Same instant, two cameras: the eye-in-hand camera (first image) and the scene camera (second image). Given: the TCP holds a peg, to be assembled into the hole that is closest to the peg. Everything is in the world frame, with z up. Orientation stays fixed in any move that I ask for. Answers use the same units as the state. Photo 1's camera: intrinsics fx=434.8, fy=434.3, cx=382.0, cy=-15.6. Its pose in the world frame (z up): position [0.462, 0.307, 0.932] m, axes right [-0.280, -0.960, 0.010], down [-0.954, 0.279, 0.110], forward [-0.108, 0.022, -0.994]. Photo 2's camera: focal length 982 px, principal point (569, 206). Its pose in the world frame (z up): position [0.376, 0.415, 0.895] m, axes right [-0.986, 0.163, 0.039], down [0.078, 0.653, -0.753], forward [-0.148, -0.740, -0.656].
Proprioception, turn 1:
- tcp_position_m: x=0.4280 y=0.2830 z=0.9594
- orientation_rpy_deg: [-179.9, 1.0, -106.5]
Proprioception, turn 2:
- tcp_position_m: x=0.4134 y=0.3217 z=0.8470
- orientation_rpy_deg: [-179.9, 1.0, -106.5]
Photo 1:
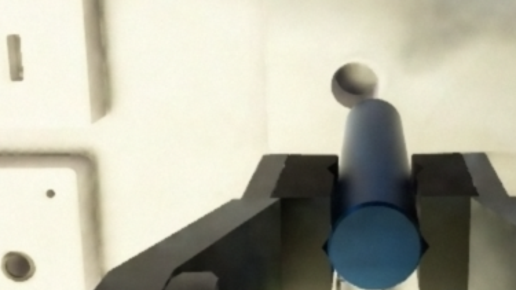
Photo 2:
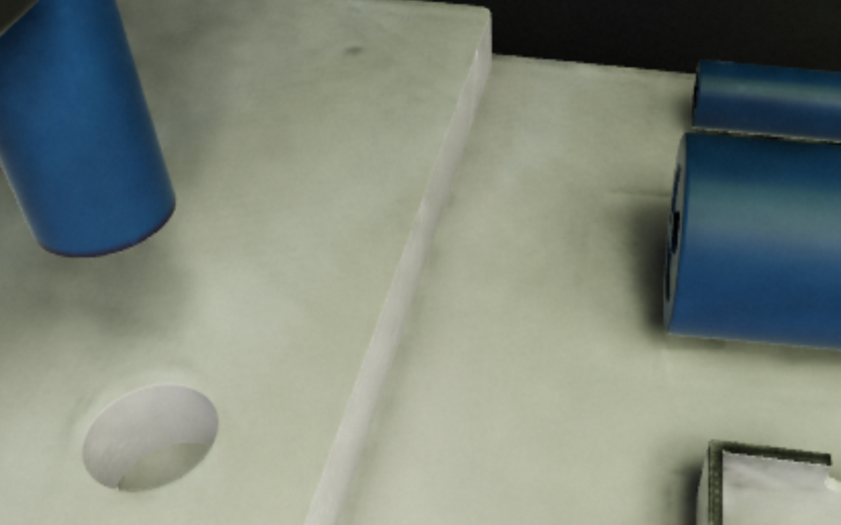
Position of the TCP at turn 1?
x=0.4280 y=0.2830 z=0.9594
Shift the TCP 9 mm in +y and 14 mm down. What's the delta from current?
x=0.0000 y=0.0090 z=-0.0140
